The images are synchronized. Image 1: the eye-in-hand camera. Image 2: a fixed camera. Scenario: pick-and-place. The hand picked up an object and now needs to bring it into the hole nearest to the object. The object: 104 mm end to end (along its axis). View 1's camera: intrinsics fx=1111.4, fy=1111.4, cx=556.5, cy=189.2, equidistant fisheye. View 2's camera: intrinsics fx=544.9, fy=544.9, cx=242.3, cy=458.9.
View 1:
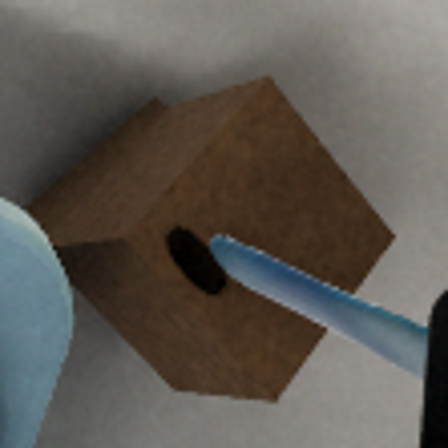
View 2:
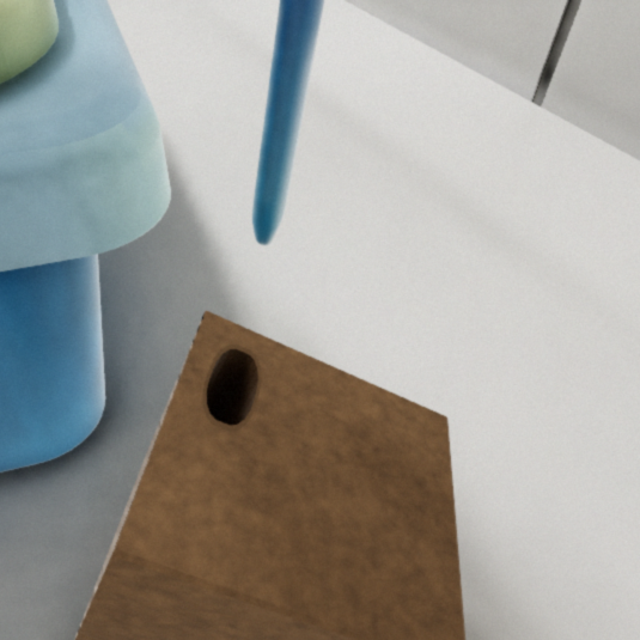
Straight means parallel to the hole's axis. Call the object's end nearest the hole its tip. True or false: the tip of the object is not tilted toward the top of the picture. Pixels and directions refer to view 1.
False
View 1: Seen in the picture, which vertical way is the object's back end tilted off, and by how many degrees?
Down, 14°
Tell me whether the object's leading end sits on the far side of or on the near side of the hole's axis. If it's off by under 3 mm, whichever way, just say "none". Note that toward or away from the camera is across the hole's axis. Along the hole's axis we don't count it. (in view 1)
Near side
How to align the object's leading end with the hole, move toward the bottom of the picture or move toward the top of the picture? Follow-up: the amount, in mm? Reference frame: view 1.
Down, 1.2 mm
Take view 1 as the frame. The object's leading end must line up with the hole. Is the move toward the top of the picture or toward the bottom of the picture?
Down
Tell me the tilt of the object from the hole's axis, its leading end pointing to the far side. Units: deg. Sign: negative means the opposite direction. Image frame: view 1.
7
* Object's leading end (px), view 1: [218, 253]
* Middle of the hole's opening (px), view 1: [196, 261]
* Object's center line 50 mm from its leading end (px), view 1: [368, 326]
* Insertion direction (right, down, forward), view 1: [-0.74, 0.09, 0.67]
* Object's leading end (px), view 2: [264, 238]
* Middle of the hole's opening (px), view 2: [233, 384]
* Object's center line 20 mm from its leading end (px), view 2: [293, 57]
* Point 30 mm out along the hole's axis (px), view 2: [328, 208]
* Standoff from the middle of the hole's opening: 20.6 mm
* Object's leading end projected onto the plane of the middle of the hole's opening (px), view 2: [213, 350]
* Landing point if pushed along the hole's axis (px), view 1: [164, 257]
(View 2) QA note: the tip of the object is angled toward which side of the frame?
Right
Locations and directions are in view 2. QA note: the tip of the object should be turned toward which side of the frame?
Left
